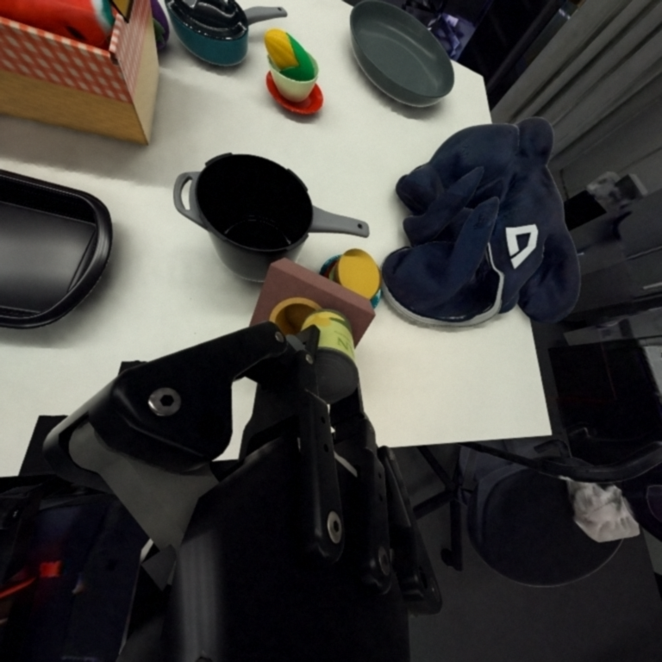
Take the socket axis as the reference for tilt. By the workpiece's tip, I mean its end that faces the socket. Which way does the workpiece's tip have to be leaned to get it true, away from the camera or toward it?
Away

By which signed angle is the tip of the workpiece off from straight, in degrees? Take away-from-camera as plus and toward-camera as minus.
-2°

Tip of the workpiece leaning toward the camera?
Yes

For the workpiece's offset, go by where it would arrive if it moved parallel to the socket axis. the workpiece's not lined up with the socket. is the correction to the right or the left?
to the left

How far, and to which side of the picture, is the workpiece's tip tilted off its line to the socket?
3° to the left

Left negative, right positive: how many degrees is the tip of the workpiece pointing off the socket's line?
-3°

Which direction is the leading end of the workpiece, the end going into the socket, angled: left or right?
left
